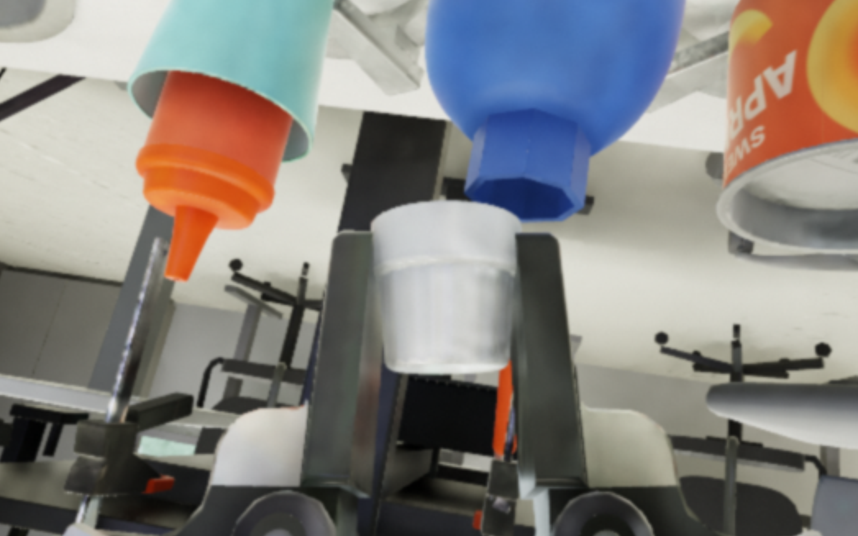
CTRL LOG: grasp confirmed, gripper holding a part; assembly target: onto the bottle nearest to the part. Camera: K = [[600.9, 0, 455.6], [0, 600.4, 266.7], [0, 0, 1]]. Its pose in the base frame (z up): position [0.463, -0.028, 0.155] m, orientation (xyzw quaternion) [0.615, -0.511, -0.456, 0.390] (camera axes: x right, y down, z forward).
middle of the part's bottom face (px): (446,226)
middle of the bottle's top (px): (523,200)
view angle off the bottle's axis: 67°
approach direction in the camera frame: [0.16, -0.95, 0.28]
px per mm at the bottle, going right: 6.1
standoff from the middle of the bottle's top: 5.8 mm
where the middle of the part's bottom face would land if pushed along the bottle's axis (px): (451,194)
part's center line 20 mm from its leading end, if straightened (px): (424,344)
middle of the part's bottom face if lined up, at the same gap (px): (518,233)
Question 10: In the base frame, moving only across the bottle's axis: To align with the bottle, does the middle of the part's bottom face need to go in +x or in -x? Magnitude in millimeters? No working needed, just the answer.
+x, 2.6 mm
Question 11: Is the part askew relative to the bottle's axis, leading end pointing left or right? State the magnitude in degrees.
left, 10°
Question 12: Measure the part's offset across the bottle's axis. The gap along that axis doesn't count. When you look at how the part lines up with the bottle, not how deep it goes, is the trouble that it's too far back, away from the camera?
Yes
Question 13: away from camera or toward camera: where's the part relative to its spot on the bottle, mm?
away from camera, 2.0 mm
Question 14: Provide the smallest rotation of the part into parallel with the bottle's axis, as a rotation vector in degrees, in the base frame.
[-10, 1, 0]
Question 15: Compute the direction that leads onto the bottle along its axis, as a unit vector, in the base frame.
[0.00, 0.00, -1.00]
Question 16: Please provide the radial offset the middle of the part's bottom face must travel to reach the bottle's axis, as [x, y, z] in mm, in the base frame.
[2.6, -11.8, 0.0]
